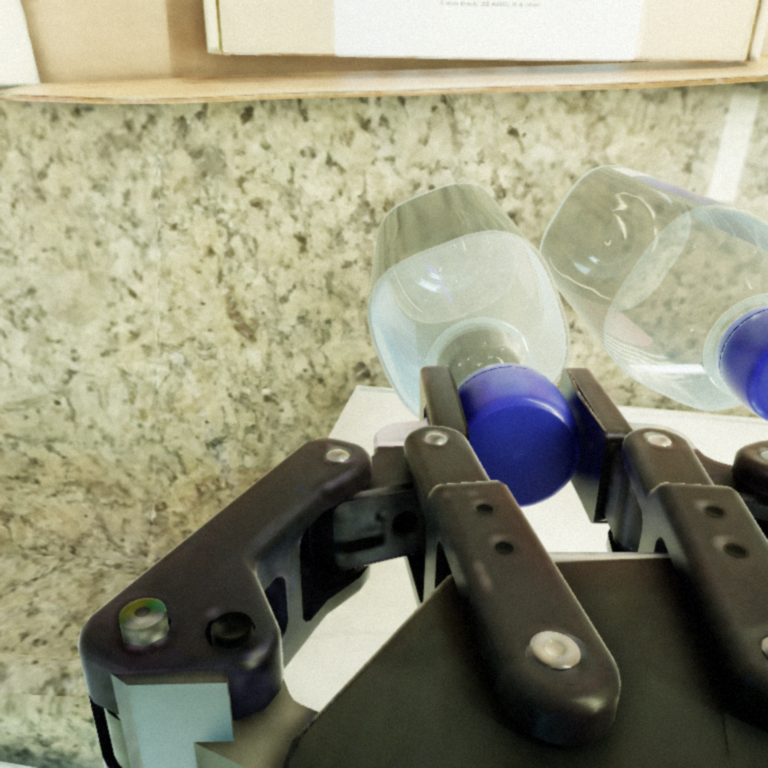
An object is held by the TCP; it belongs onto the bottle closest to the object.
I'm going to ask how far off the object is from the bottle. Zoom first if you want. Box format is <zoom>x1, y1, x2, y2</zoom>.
<zoom>370, 250, 600, 480</zoom>
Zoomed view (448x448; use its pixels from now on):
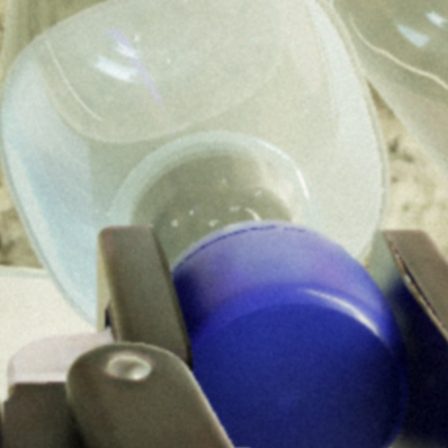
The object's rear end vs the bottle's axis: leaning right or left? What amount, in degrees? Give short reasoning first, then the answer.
Leading end at [258, 318]
20 mm back along its center line: [285, 396]
If it were straight, that would be at [283, 396]
The difference has a component of 1.6 px right
At about 8.79 px/mm, that's 1.6 / 8.79 = 0.2 mm
Its rear end leans asin(0.2 / 20) = 1° that way, so its leading end points left
So: 1° right
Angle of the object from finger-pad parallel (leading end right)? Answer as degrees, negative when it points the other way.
0
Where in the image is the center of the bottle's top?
[230, 285]
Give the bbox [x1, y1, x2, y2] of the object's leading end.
[147, 216, 370, 414]
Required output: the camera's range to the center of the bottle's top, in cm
18.9 cm
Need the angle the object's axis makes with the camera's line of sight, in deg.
28
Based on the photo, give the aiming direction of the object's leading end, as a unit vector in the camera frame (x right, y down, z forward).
[0.01, -0.41, 0.91]
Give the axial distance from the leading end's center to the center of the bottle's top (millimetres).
16.7
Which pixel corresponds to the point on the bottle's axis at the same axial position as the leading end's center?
[246, 339]
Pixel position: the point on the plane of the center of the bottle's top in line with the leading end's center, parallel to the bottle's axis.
[241, 265]
